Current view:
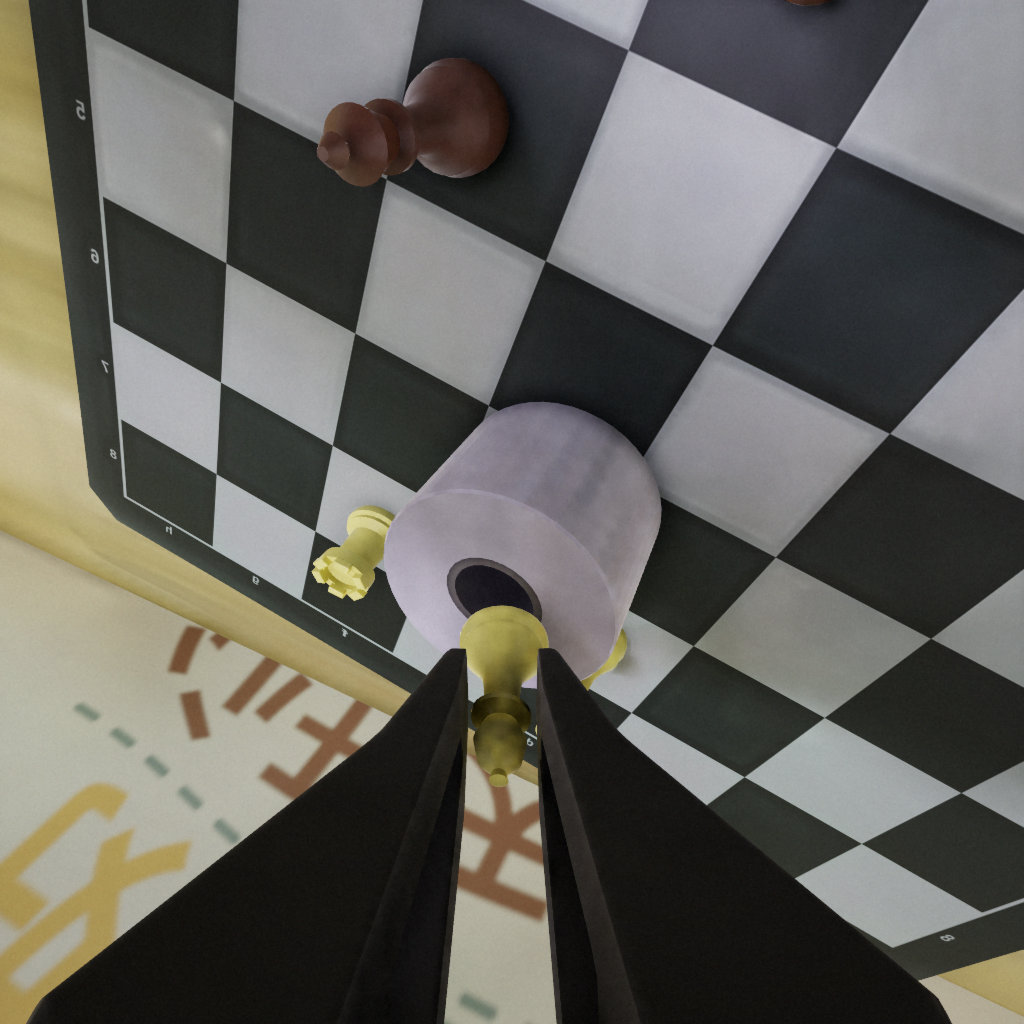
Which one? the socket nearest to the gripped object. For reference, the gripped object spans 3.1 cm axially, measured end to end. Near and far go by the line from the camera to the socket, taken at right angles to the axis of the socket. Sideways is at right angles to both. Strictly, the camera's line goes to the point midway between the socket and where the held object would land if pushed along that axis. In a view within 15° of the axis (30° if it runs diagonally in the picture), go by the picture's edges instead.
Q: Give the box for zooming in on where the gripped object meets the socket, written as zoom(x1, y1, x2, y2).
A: zoom(280, 440, 650, 810)
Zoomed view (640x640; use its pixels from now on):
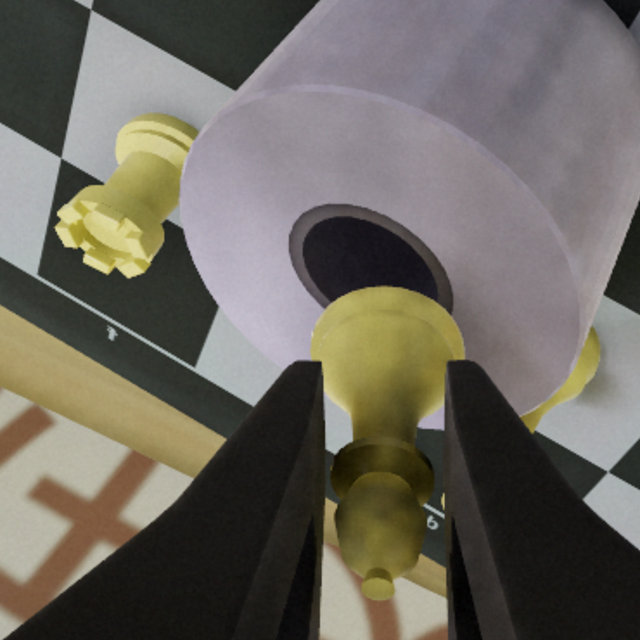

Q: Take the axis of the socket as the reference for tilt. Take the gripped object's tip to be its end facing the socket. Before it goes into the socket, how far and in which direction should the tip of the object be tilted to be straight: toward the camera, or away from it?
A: 15° toward the camera

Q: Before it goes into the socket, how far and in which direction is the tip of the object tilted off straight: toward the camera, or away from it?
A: 15° away from the camera

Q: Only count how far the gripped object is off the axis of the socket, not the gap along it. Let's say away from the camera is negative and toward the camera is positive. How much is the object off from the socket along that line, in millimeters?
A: +3 mm

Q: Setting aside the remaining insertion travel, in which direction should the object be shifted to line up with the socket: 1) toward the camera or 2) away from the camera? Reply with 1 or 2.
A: 2

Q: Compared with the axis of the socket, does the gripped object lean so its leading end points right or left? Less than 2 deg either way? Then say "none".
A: Left
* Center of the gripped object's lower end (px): (387, 344)
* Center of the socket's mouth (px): (369, 275)
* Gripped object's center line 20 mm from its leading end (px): (387, 484)
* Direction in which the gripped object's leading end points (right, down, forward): [-0.01, -0.50, 0.87]
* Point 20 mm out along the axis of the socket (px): (292, 398)
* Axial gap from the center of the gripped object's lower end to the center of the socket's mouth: 0.9 cm
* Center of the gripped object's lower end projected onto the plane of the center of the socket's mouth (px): (419, 287)
